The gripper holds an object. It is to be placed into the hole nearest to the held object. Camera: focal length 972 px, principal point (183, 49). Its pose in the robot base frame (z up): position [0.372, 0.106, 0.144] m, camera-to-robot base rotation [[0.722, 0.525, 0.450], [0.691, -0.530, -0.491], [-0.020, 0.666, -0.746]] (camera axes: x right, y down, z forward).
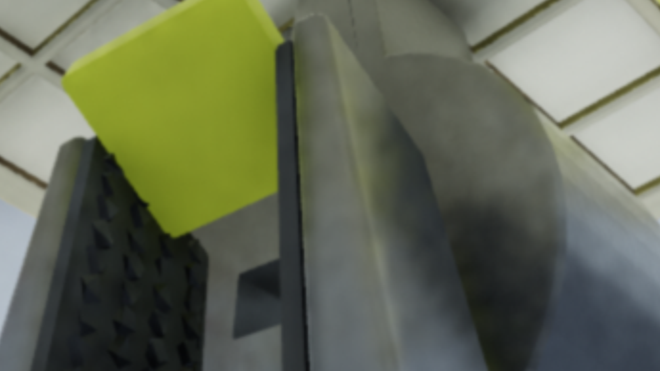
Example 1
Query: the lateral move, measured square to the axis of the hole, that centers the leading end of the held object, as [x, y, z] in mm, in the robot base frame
[0.0, -5.4, 1.1]
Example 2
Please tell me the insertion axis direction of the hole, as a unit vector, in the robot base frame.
[1.00, 0.00, 0.00]
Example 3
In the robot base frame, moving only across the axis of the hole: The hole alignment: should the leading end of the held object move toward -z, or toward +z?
+z
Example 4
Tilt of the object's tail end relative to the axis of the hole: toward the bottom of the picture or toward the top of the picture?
up
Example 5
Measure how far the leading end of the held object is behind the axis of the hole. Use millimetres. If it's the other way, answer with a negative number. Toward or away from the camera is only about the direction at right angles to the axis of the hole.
-2.6
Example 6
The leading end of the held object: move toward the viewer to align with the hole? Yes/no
no
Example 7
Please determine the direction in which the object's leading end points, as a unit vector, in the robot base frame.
[0.92, -0.18, 0.35]
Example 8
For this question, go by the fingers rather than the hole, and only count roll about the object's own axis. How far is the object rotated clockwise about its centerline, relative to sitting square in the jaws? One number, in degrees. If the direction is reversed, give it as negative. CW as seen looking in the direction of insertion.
-1
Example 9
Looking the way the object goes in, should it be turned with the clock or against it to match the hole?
With it
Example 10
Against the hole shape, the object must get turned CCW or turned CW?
CW
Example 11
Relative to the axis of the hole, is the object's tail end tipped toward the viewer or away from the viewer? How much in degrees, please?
10° away
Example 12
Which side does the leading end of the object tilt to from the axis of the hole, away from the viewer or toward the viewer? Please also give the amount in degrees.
10° toward
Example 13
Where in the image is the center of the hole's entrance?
(317, 276)
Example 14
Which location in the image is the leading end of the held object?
(257, 192)
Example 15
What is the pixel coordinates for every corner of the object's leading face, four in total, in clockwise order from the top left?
(177, 220), (348, 140), (347, 160), (169, 241)
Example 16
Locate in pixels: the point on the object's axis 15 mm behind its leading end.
(192, 94)
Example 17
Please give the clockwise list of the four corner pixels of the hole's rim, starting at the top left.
(238, 274), (410, 206), (412, 280), (231, 340)
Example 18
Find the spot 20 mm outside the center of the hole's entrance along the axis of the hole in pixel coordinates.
(210, 208)
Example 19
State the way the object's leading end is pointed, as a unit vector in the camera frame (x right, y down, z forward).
[0.53, 0.81, 0.24]
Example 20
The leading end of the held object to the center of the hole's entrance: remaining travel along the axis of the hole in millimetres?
17.2 mm
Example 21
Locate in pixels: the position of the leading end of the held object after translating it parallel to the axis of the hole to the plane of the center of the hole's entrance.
(347, 252)
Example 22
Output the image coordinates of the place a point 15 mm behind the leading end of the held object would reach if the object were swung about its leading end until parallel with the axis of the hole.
(168, 132)
